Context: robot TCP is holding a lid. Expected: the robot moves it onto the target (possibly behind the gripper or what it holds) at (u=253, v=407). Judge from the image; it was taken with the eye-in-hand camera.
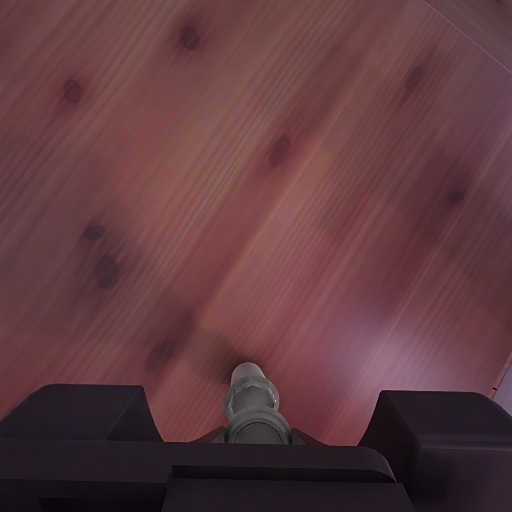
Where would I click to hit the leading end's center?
(258, 440)
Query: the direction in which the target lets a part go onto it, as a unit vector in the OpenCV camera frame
[-0.13, -0.01, 0.99]
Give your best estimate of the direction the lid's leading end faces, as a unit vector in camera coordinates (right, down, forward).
[0.01, 0.08, 1.00]
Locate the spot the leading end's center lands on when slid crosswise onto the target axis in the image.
(259, 437)
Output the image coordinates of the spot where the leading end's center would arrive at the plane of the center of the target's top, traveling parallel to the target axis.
(252, 410)
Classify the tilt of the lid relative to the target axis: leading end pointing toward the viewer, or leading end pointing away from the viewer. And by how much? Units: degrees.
7° away
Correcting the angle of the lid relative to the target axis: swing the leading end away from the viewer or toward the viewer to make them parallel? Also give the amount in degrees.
7° toward
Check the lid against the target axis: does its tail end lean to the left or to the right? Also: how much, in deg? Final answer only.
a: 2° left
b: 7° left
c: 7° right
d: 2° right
b
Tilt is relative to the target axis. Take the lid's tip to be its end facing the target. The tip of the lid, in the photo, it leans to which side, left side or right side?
right
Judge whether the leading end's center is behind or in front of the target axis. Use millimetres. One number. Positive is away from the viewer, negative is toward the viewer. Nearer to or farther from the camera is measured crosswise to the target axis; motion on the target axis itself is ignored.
1.8
